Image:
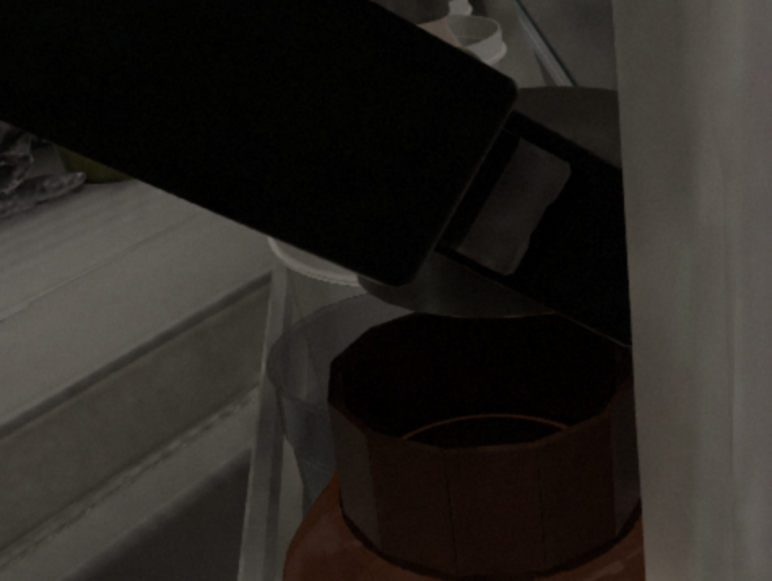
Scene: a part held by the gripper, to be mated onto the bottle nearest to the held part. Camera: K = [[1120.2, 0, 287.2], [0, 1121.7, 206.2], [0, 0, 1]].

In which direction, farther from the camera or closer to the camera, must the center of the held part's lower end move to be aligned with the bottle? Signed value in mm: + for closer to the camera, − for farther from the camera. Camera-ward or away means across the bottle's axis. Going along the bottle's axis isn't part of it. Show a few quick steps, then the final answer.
Bottom at (515, 255), bottle at (477, 367)
Gap along the axis ≈ 8.9 mm
Pushed straight on, it lands at (518, 303)
Its miss has a component of 61.7 px farther from the camera
Scale that way ≈ 2.84 px/mm
Offset = 61.7 / 2.84 = 21.7 mm
Answer: 21.7

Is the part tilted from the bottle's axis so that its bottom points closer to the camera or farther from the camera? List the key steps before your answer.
If it were straight, the part would be seen about 66° from end-on
It's seen about 70° from end-on
Its rear end leans 70 - 66 = 4° farther from the camera, so its bottom points closer to the camera
Answer: Closer

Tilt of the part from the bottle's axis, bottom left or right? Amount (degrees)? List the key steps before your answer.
Bottom at (515, 255)
10 mm back along its center line: (509, 199)
If it were straight, that would be at (511, 200)
The difference has a component of 1.5 px left
At about 6.13 px/mm, that's 1.5 / 6.13 = 0.2 mm
Its rear end leans asin(0.2 / 10) = 1° that way, so its bottom points right
Answer: Right, 1 deg

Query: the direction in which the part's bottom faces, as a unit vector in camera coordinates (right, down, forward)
[0.15, 0.95, 0.28]
